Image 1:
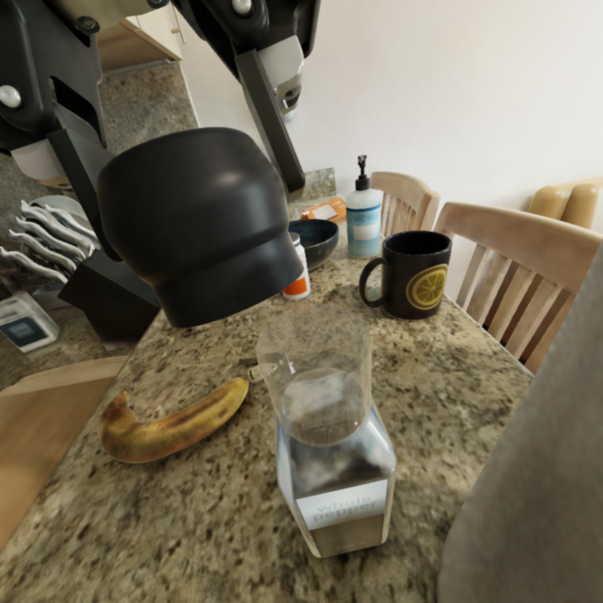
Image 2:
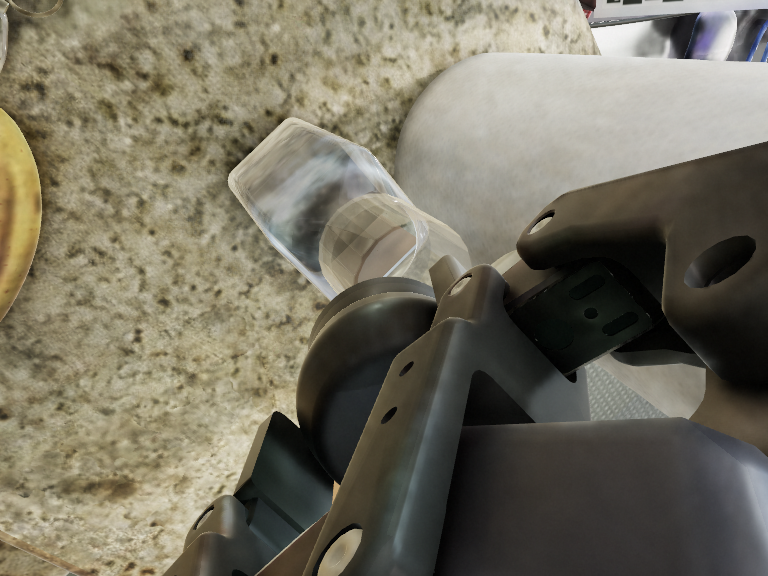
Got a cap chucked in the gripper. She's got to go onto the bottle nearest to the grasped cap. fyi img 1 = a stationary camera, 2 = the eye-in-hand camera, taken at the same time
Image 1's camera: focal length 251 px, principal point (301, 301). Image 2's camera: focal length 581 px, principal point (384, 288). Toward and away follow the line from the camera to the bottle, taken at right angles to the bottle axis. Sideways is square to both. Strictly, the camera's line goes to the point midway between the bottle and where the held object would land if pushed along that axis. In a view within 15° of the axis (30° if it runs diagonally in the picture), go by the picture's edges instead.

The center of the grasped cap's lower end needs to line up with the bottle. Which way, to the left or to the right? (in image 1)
right
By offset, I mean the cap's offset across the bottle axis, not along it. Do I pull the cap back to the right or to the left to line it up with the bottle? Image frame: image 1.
right
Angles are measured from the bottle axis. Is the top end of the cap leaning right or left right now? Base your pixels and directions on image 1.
Left
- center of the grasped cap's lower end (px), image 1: (239, 291)
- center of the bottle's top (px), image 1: (311, 335)
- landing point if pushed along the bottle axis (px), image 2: (361, 322)
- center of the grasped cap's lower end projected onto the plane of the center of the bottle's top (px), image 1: (256, 339)
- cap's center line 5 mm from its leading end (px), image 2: (390, 360)
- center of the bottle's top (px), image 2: (416, 284)
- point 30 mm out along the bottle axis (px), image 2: (461, 321)
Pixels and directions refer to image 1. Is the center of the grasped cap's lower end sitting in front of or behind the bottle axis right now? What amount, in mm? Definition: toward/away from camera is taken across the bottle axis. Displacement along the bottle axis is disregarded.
7 mm behind
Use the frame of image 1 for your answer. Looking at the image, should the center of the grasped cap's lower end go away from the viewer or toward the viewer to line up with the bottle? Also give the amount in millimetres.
7 mm toward
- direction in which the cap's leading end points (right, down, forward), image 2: [-0.11, -0.30, 0.95]
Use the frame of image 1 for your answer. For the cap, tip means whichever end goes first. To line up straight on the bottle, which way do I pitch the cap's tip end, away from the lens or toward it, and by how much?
Away from the lens, 15°
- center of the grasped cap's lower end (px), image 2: (388, 353)
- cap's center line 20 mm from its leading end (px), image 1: (213, 235)
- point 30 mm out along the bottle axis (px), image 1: (299, 265)
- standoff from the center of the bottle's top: 22 mm
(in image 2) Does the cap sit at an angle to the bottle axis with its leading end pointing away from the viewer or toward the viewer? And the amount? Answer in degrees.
15° away
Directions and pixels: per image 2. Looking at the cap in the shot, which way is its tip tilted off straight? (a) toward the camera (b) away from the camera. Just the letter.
b
